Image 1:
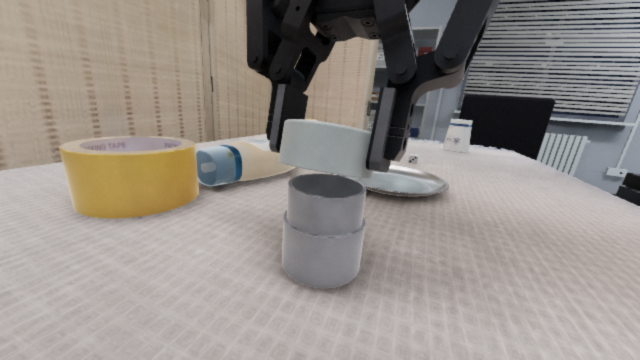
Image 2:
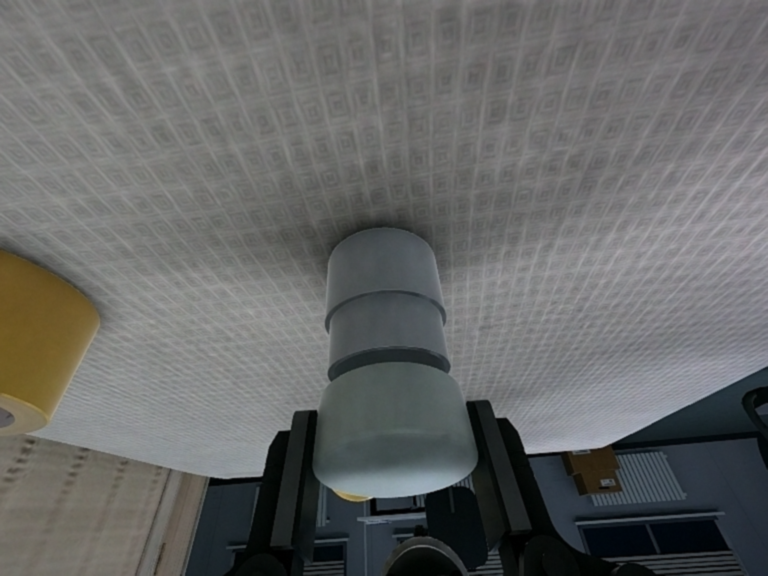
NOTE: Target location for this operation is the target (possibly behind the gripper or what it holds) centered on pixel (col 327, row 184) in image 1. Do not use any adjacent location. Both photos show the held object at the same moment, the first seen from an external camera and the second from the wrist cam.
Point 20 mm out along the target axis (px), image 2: (393, 431)
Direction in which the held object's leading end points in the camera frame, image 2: [-0.05, -0.66, 0.75]
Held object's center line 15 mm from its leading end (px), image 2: (394, 446)
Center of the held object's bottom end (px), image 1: (325, 169)
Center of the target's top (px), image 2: (389, 374)
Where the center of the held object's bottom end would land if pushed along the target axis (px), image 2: (389, 379)
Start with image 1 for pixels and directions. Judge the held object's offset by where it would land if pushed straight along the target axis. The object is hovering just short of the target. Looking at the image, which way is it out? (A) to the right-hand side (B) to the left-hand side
B
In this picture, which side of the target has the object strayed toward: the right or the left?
It has strayed toward the left.
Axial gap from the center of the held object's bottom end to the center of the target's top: 9.7 mm
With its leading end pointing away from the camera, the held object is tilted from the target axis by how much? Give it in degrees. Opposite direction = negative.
-11
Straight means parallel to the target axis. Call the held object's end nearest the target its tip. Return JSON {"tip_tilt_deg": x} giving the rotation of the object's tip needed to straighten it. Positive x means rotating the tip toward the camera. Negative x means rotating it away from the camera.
{"tip_tilt_deg": -11}
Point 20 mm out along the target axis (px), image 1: (330, 149)
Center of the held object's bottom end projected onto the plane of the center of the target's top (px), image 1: (323, 186)
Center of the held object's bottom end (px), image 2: (391, 404)
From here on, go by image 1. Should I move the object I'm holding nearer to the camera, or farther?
I should move it farther.
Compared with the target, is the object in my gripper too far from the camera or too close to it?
It's too close to the camera.
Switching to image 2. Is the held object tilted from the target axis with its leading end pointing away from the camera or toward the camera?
Away
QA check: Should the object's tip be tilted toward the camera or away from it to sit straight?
The tip should be tilted 12° toward the camera.
